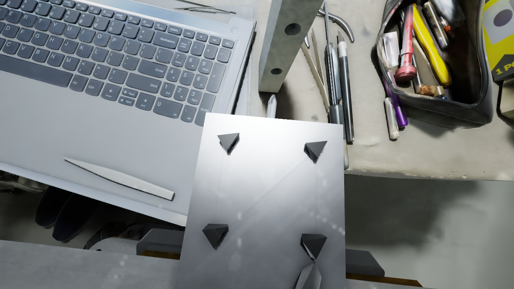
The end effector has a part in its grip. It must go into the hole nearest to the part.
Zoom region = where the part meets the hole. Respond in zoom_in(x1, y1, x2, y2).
zoom_in(210, 30, 310, 130)
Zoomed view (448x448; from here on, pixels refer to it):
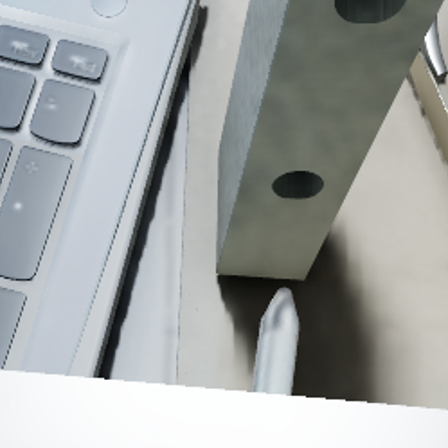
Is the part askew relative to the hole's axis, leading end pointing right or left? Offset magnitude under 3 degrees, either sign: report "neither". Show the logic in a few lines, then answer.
Leading end at (284,288)
20 mm back along its center line: (274,369)
If it were straight, that would be at (284,381)
The difference has a component of 9.7 px left
At about 5.06 px/mm, that's 9.7 / 5.06 = 1.9 mm
Its tail end leans asin(1.9 / 20) = 5° that way, so its leading end points right
=> right
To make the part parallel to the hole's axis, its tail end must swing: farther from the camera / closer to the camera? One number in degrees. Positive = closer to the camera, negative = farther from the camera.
-15
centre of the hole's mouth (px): (297,185)
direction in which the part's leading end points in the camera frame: [0.14, -0.90, 0.40]
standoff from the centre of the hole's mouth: 23.0 mm
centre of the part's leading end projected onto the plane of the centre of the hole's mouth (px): (285,185)
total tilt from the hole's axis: 16 degrees
